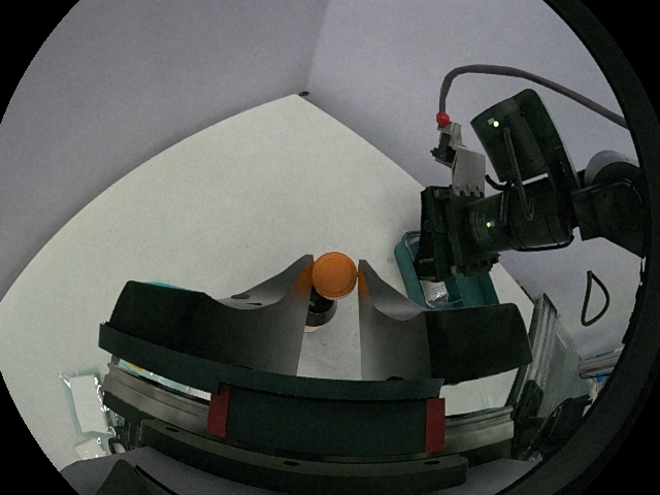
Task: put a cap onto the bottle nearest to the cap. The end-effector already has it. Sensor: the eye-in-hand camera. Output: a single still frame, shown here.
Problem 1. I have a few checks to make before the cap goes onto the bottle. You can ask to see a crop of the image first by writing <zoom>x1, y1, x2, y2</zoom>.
<zoom>270, 210, 380, 320</zoom>
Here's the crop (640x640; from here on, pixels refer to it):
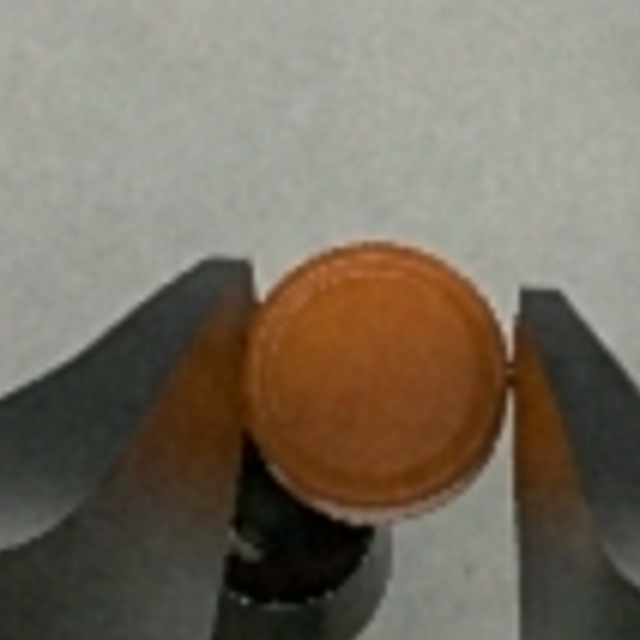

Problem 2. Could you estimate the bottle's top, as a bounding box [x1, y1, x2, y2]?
[210, 389, 387, 562]

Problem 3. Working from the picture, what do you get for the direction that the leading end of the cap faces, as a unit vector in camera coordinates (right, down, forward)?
[0.05, 0.27, 0.96]

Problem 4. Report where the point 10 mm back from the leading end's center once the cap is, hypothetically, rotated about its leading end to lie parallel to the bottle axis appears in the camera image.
[402, 366]

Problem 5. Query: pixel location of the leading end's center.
[378, 396]

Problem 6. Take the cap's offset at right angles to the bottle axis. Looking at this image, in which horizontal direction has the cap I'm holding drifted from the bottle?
To the right.

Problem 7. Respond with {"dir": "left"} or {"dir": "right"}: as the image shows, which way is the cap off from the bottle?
{"dir": "right"}

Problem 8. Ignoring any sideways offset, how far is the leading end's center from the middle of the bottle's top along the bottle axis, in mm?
29.0 mm

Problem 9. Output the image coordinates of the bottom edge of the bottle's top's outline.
[299, 563]

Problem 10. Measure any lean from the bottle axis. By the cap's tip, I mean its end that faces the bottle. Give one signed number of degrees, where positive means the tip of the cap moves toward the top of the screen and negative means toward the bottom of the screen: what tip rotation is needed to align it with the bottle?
-11

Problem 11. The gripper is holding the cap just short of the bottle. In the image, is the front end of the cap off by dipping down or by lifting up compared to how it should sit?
up

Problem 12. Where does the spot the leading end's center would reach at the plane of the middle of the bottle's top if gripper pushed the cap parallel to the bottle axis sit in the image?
[320, 469]

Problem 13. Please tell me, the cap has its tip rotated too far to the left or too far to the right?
Too far to the right.

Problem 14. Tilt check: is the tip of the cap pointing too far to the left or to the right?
right

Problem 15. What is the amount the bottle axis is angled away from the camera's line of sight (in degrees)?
20
